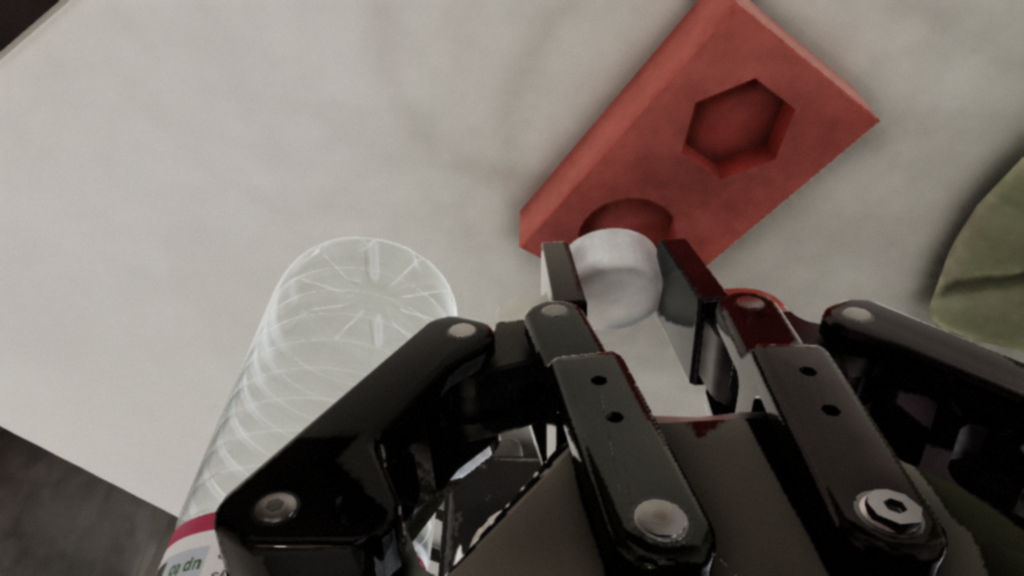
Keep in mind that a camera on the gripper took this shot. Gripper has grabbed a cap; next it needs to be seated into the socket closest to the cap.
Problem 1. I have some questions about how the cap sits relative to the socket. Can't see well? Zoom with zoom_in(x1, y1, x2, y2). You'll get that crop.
zoom_in(460, 110, 700, 350)
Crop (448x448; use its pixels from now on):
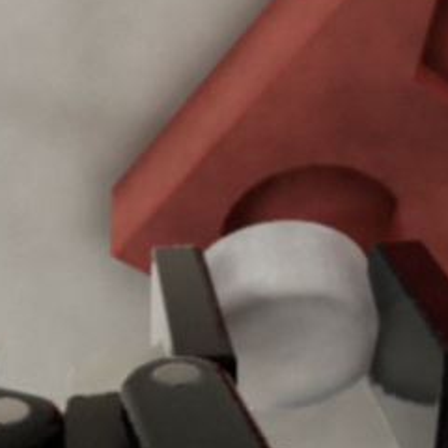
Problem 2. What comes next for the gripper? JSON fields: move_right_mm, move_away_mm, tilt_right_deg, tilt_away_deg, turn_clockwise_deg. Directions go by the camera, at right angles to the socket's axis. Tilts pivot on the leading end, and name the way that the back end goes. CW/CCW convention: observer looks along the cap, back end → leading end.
{"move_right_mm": 6.2, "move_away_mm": 4.4, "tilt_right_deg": -1, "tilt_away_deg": -4, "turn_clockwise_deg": 0}
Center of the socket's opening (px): (311, 239)
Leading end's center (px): (276, 289)
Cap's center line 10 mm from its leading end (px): (284, 340)
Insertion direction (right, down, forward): [0.03, -0.69, 0.72]
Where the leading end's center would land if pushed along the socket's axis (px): (268, 224)
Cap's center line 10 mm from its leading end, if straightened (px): (282, 336)
